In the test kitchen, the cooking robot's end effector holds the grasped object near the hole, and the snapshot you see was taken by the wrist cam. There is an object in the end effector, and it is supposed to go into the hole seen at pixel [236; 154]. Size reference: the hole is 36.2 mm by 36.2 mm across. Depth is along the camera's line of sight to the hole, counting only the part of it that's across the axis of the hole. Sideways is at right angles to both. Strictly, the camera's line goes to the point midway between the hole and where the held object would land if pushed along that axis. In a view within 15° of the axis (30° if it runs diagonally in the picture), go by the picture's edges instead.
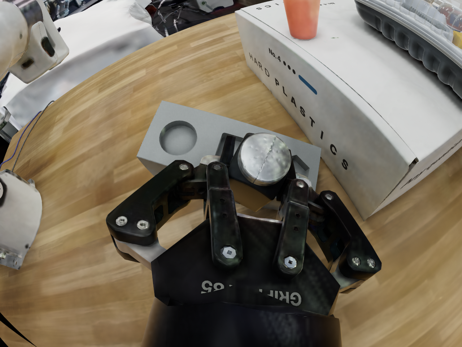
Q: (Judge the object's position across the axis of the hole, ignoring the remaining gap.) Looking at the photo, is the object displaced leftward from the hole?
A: No
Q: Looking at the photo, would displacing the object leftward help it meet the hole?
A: Yes
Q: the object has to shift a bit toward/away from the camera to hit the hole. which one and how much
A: away, 25 mm
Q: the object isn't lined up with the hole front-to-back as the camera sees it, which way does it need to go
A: back, away from the camera
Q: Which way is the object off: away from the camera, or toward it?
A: toward
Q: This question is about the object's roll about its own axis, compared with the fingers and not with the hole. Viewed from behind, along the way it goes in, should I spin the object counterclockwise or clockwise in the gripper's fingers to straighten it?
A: counterclockwise
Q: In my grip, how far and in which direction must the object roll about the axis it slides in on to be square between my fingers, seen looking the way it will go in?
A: 16° counterclockwise
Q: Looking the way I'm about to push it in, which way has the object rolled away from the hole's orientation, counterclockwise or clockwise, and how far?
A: Clockwise, 11°.
